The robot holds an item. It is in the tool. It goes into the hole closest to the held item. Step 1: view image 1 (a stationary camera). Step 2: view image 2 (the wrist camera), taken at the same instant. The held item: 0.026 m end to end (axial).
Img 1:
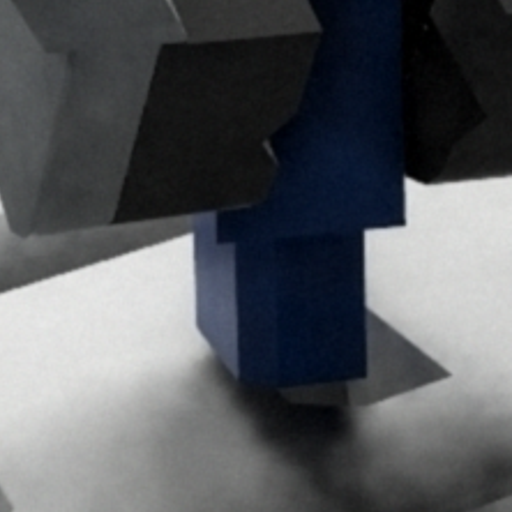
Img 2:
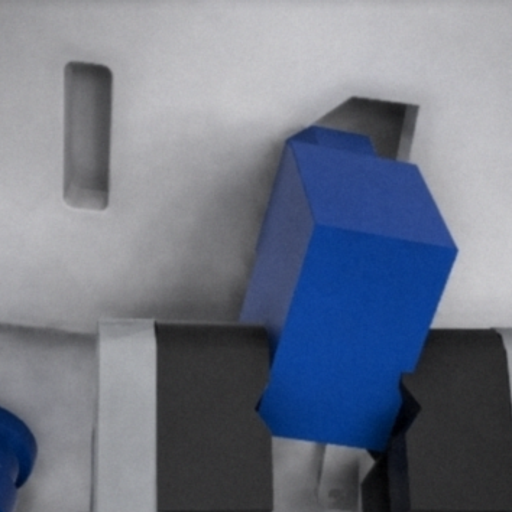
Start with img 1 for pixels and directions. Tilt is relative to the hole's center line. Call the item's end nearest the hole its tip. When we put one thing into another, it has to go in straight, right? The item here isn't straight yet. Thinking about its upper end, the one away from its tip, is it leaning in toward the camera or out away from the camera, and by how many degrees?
Out away from the camera, 8.9 degrees.
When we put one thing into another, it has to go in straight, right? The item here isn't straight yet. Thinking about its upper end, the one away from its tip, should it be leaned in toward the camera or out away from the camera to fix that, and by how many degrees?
In toward the camera, 8.9 degrees.
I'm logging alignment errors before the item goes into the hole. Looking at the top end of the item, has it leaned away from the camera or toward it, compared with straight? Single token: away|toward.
away
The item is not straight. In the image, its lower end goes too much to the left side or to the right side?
left
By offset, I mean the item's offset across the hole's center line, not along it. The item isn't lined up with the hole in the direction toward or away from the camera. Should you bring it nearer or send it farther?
Farther
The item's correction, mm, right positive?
3 mm
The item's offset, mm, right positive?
-3 mm
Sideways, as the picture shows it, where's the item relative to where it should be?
Too far left
